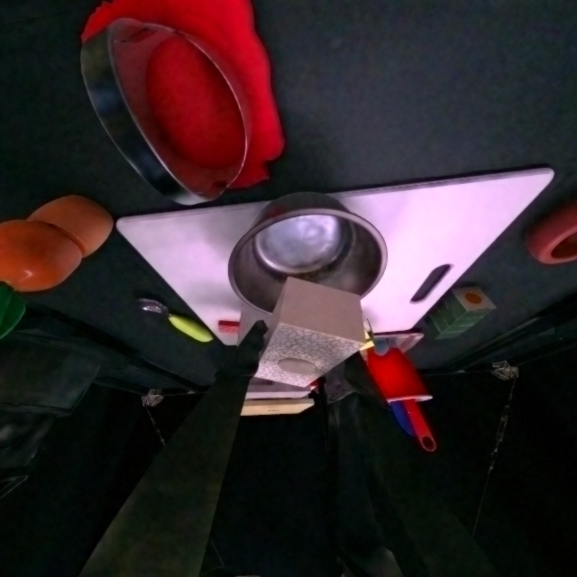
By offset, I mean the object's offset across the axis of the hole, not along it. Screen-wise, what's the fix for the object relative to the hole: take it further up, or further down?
Take it further up on the screen.

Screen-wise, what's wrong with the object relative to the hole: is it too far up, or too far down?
It's too far down on the screen.

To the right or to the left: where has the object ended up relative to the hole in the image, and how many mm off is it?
To the right, 6 mm

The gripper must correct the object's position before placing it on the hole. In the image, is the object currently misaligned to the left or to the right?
To the right

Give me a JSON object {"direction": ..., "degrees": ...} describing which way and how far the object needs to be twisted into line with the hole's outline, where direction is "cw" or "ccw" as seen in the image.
{"direction": "ccw", "degrees": 11.3}

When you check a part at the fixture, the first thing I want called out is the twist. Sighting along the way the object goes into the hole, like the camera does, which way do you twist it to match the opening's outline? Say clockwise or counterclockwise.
counterclockwise

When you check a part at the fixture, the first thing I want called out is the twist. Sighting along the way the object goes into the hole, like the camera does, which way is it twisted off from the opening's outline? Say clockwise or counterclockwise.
clockwise
